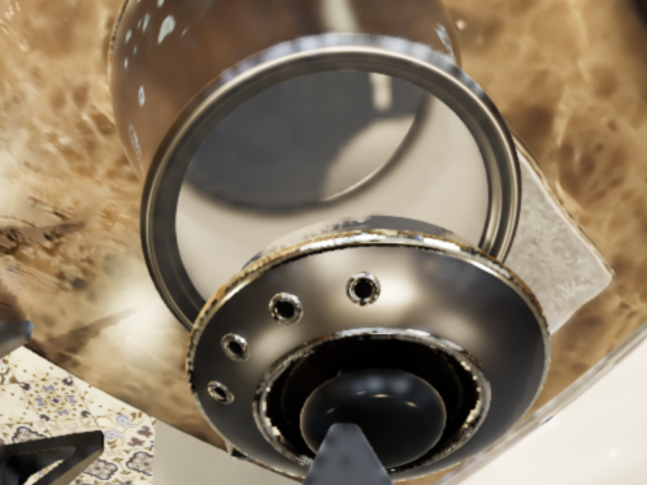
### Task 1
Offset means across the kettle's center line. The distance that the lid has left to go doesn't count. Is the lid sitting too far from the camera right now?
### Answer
Yes
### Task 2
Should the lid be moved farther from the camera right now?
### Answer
No
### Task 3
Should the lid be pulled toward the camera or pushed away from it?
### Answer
pulled
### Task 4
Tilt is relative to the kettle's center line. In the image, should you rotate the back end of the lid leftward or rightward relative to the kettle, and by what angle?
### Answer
Rightward, 10°
